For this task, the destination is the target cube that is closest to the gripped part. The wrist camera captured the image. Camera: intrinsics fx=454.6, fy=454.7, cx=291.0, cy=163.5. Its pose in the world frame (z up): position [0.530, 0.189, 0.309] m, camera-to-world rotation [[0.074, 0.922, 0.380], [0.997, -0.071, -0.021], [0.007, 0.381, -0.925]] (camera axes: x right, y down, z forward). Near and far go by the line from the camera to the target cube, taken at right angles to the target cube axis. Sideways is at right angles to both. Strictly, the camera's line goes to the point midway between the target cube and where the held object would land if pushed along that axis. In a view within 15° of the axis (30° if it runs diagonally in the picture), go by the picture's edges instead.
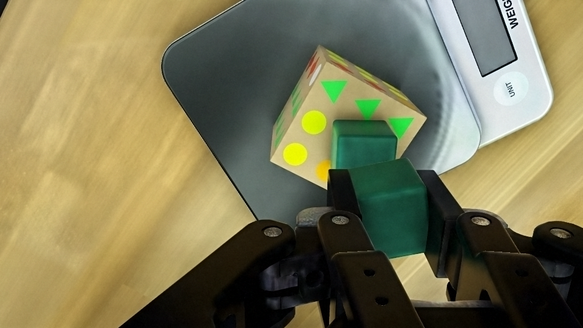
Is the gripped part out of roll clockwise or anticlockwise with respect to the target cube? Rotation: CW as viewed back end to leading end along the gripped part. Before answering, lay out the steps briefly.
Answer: Across its leading end, its midline runs from (345, 199) to (412, 186)
Matched to the target cube, that would run from (344, 192) to (412, 193)
So it's rolled about 14° anticlockwise
Answer: Anticlockwise
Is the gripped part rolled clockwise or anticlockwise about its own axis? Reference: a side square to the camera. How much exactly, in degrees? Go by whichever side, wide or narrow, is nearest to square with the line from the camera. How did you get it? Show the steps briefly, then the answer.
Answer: Across its leading end, its midline runs from (345, 199) to (412, 186)
Square to the camera, that would run from (346, 204) to (411, 180)
So it's rolled about 10° clockwise
Answer: Clockwise, 10°
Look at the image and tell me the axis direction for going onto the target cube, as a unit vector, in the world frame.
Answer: [0.00, 0.00, -1.00]
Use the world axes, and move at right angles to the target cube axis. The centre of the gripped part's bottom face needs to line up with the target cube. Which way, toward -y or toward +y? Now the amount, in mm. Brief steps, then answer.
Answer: Move to the right ≈ -0.2 mm, along [-0.34, 0.94, 0.00]
Move away from the viewer ≈ -0.5 mm, along [0.94, 0.34, 0.00]
y: -0.2 × 0.94 + -0.5 × 0.34 = -0.4 mm
Answer: -y, 0.4 mm
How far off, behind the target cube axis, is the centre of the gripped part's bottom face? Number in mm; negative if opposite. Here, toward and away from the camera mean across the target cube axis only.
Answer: 0.5
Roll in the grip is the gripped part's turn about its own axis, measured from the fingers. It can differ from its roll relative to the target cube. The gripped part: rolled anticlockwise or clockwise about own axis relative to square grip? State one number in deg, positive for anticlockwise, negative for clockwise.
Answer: 13
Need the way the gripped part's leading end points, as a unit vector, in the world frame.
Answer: [-0.01, 0.01, -1.00]
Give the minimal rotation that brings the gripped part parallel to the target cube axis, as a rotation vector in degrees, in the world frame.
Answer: [-1, 0, 0]
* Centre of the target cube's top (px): (366, 164)
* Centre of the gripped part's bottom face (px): (378, 192)
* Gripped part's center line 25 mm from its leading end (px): (391, 226)
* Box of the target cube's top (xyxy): [335, 136, 398, 191]
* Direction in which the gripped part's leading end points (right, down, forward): [0.01, -0.39, 0.92]
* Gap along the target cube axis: 26.8 mm
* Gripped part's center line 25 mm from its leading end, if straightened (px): (392, 226)
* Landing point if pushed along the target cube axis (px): (367, 165)
